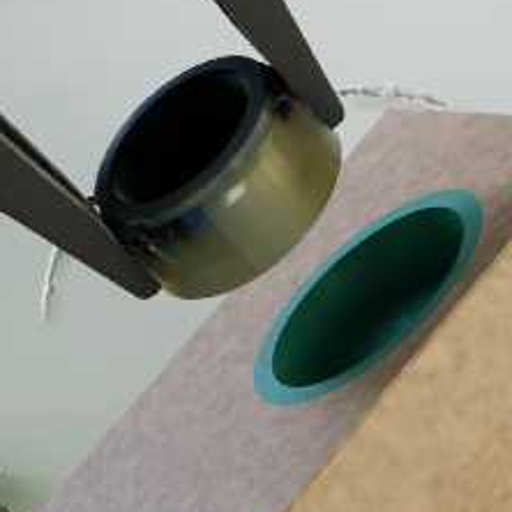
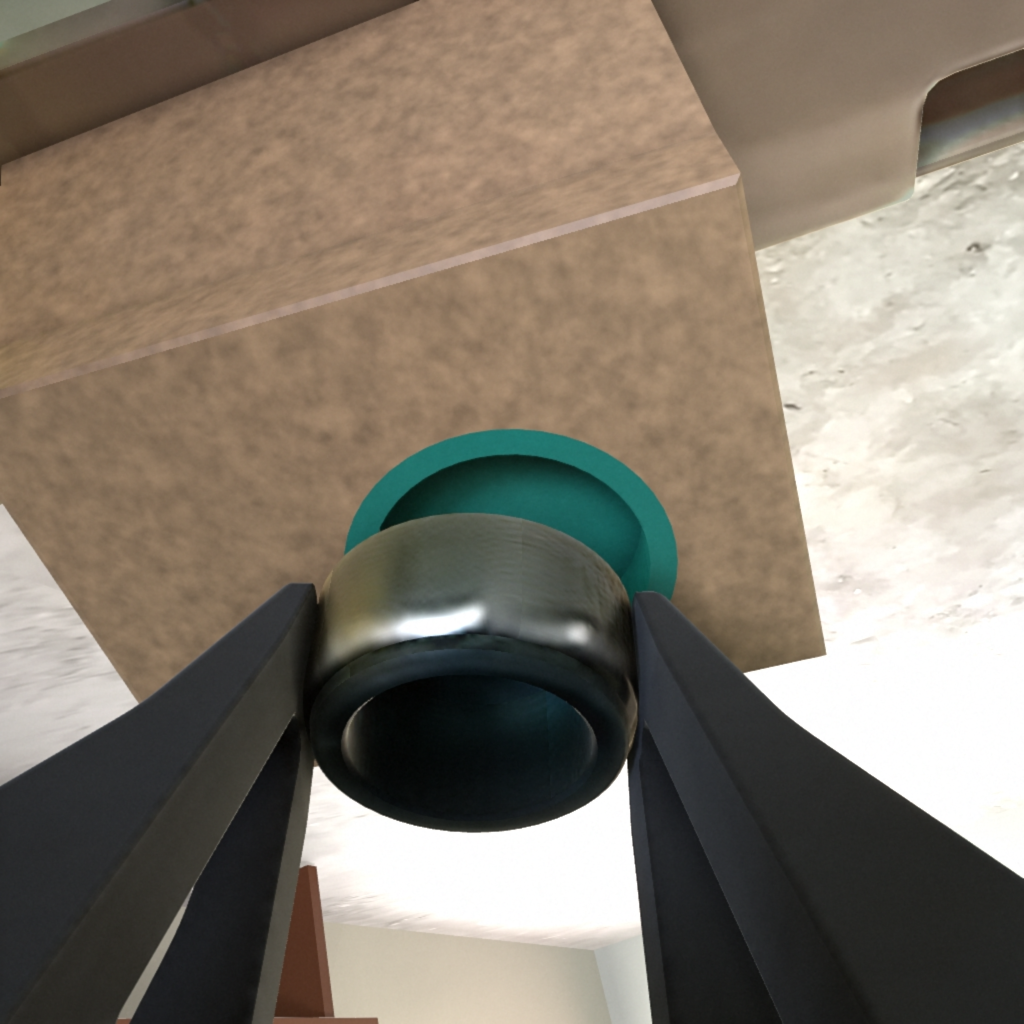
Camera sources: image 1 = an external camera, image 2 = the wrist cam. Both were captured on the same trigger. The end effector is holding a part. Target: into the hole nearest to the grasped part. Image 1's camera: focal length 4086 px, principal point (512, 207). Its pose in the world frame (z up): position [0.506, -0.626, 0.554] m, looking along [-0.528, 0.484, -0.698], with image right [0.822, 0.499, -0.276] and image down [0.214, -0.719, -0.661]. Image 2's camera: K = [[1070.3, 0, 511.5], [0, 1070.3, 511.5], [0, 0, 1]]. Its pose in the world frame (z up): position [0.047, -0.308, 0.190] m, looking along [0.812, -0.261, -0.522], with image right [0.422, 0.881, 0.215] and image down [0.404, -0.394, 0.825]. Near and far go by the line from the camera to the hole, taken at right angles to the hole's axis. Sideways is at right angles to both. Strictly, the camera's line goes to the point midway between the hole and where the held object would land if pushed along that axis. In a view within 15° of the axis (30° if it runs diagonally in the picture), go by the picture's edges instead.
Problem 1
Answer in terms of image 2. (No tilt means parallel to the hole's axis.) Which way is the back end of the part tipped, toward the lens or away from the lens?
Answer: Away from the lens

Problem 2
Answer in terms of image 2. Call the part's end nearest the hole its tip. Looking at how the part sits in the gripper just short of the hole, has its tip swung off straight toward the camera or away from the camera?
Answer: Its tip has swung 9° toward the camera.

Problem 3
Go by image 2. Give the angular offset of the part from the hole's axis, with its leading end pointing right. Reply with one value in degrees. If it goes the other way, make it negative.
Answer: 1

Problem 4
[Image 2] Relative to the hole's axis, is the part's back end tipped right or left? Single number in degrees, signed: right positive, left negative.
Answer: -1

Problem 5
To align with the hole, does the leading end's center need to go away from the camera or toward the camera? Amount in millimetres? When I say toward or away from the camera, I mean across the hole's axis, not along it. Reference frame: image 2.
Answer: Away, 8 mm

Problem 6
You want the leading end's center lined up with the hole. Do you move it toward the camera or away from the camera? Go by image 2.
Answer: Away
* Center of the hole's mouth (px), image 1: (367, 295)
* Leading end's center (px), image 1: (250, 211)
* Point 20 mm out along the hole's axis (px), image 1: (282, 204)
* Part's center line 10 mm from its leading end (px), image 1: (210, 169)
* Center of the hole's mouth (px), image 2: (510, 573)
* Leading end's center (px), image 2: (475, 619)
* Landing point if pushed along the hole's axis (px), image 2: (478, 522)
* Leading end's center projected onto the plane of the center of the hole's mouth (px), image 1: (332, 299)
